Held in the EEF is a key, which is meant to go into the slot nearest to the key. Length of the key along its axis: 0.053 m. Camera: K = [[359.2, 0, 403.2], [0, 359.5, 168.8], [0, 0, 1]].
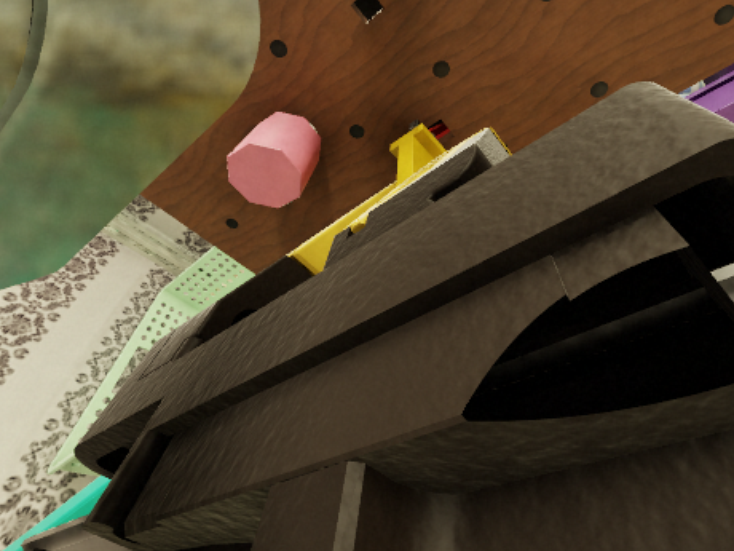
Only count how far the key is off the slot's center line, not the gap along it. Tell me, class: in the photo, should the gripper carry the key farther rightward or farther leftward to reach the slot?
It should carry it farther rightward.
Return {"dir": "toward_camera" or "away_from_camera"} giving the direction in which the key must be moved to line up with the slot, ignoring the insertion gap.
{"dir": "away_from_camera"}
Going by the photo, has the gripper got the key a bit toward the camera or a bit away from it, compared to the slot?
A bit toward the camera, 2.5 mm.
